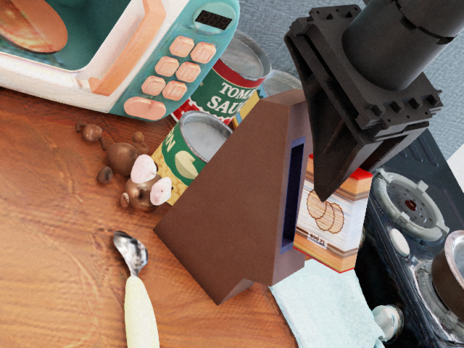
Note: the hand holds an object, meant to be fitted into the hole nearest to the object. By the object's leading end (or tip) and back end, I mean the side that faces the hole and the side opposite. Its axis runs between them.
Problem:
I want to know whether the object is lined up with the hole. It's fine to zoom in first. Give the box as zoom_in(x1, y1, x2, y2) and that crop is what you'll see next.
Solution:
zoom_in(230, 120, 400, 290)
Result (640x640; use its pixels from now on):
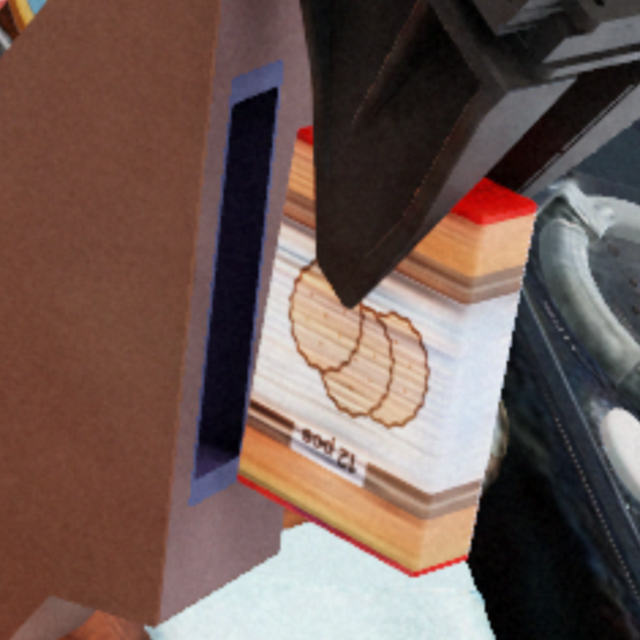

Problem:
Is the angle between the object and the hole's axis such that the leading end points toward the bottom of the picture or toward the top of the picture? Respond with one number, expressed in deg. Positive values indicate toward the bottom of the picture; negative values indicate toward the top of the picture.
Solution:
-10

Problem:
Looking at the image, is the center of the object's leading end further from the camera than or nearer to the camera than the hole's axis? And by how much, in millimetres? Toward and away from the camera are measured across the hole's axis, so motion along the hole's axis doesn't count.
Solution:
further, 0.2 mm

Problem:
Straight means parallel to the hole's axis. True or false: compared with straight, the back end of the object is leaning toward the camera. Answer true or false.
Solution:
true

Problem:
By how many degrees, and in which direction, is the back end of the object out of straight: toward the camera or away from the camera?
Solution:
12°, toward the camera

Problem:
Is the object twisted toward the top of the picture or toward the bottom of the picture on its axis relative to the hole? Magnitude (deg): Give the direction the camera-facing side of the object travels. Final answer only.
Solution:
down, 1°

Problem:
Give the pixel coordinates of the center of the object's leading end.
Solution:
(292, 299)

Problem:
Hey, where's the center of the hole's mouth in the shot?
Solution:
(236, 284)

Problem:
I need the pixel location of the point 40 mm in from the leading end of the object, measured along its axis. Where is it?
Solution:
(444, 377)

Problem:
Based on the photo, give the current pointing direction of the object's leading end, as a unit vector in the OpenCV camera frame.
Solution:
[-0.68, -0.36, 0.64]

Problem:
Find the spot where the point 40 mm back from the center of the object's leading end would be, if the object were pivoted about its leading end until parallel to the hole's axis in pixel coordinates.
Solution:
(476, 348)

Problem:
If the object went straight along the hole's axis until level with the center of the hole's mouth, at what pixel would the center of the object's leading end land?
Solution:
(236, 284)
